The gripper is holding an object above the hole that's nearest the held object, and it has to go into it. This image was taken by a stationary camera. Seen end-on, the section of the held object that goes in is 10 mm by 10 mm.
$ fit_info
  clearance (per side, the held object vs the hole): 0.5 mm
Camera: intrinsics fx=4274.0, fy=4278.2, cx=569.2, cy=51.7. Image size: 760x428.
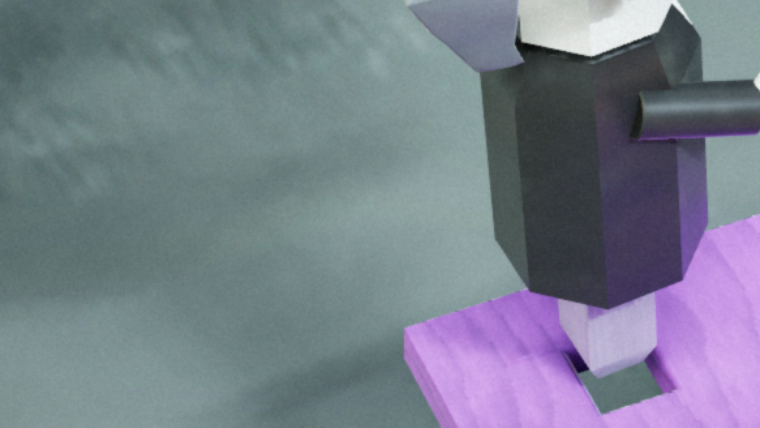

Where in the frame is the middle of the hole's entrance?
(622, 368)
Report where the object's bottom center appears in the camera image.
(609, 353)
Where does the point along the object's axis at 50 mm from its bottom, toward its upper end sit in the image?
(592, 92)
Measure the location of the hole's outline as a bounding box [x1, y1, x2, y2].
[565, 324, 679, 413]
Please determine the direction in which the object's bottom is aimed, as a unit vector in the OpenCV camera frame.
[0.05, 0.71, 0.70]
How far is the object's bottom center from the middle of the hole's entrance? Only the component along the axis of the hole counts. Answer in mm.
2 mm
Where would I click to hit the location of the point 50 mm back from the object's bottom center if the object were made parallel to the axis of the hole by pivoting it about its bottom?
(626, 103)
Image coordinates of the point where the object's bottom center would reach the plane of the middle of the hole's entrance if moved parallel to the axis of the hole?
(609, 361)
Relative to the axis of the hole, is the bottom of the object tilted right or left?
Right
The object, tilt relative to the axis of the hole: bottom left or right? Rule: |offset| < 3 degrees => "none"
Right
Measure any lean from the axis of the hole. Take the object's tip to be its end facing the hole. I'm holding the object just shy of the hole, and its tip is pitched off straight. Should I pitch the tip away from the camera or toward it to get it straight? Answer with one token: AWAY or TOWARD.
AWAY
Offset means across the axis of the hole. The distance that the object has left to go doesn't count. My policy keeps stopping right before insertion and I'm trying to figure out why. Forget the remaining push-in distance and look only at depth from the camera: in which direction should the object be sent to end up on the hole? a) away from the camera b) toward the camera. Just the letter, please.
b
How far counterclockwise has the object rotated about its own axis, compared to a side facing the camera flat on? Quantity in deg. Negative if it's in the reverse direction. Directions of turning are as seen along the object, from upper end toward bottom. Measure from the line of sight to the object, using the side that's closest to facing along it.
23
